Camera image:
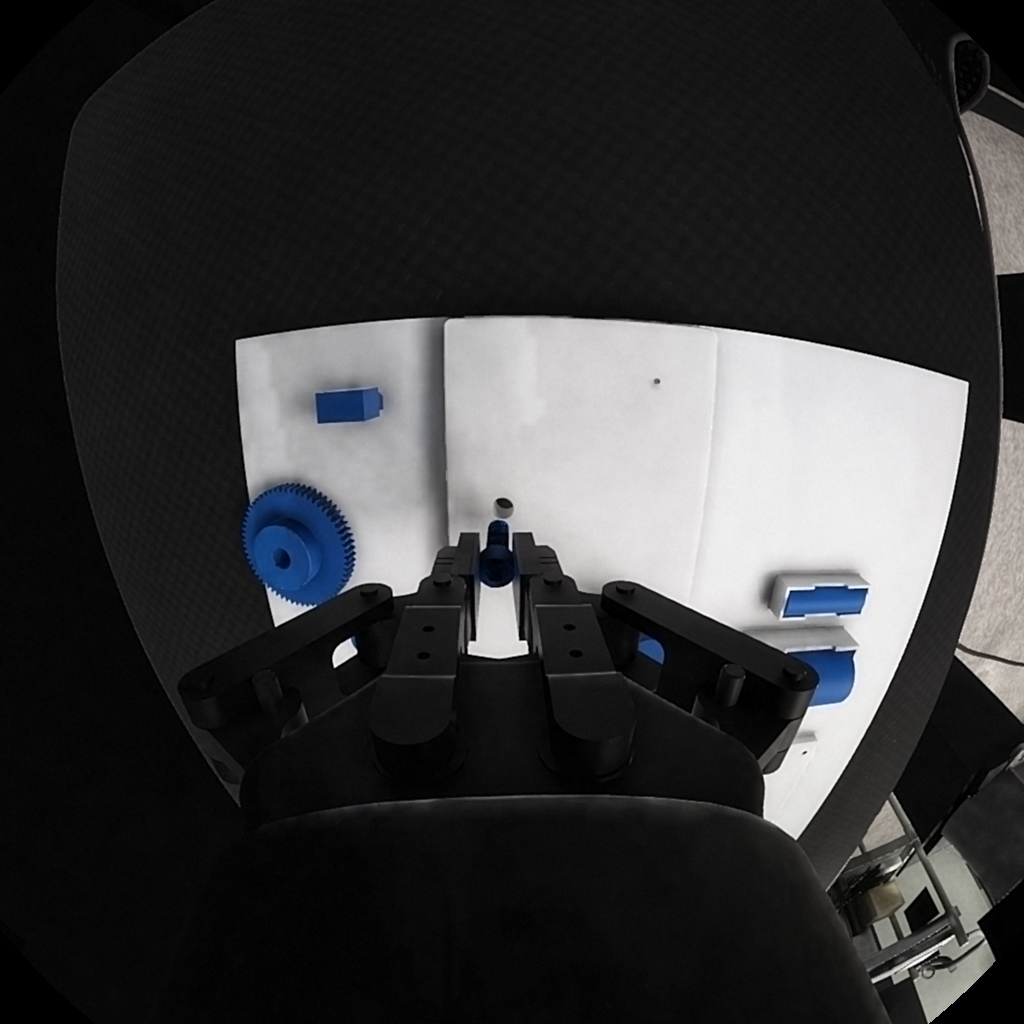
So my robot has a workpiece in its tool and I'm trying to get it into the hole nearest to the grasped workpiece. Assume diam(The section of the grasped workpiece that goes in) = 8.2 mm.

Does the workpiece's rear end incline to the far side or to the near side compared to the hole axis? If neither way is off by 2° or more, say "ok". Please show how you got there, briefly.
Leading end at [498, 528]
20 mm back along its center line: [496, 559]
If it were straight, that would be at [491, 548]
The difference has a component of 8.8 px to the far side
At about 2.64 px/mm, that's 8.8 / 2.64 = 3.3 mm
Its rear end leans asin(3.3 / 20) = 9° that way, so its leading end points to the near side
Answer: far side
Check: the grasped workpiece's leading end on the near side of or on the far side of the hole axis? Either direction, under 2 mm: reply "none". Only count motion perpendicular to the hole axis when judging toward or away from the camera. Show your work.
Leading end at [498, 528], hole at [502, 508]
Gap along the axis ≈ 11.0 mm
Pushed straight in, it lands at [501, 519]
Its miss has a component of 10.1 px to the far side
Scale that way ≈ 2.33 px/mm
Offset = 10.1 / 2.33 = 4.3 mm
Answer: far side
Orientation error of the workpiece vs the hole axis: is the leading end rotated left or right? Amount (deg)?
left, 9°
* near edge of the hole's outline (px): [506, 498]
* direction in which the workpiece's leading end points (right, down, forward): [0.01, -0.50, 0.86]
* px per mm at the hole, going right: 2.5
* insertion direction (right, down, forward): [0.10, -0.31, 0.95]
